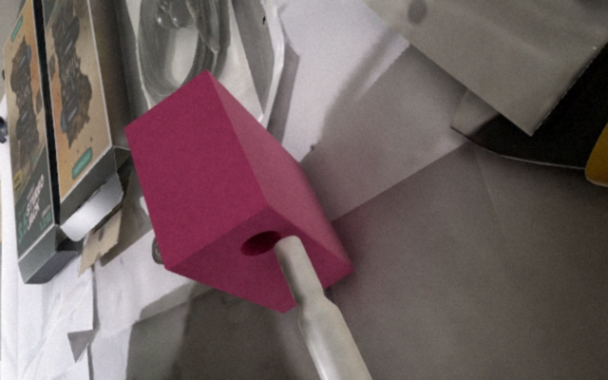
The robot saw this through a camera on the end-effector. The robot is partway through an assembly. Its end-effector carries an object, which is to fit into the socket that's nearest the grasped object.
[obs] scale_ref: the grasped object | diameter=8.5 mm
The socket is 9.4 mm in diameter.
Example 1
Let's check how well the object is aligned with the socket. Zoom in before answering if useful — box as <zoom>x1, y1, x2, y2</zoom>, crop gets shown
<zoom>160, 130, 410, 380</zoom>
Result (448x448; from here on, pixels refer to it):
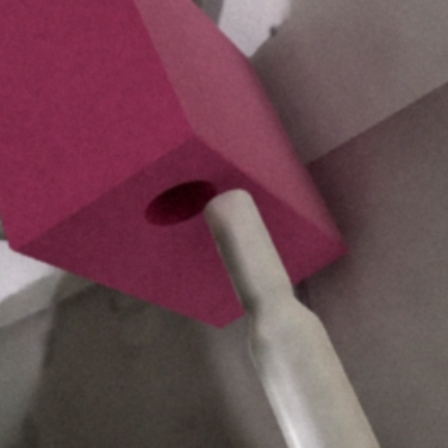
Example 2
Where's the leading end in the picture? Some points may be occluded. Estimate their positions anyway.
(225, 202)
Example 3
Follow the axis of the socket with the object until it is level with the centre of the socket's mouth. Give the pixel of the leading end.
(218, 186)
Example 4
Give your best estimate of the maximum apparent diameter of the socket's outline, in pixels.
78 px
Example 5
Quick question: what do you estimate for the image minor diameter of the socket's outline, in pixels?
36 px
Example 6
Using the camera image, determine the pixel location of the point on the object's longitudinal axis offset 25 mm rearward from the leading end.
(311, 395)
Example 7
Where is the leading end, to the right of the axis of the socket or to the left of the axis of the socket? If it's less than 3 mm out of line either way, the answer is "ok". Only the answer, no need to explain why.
right
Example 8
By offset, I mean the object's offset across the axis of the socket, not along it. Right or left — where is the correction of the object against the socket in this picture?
Left
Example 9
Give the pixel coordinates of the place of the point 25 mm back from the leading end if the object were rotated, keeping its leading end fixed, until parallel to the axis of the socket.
(313, 395)
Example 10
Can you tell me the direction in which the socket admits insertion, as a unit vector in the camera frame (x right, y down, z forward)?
[-0.39, -0.76, 0.52]
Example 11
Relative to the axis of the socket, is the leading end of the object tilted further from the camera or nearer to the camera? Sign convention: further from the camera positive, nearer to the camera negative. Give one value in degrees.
+1
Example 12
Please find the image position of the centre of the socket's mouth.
(181, 203)
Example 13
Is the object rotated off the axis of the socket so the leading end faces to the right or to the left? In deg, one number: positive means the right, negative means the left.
0
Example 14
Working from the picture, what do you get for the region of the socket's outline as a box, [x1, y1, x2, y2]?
[144, 180, 216, 225]
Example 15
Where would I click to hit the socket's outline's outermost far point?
(188, 219)
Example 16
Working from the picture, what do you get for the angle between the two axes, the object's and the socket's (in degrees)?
1 degree
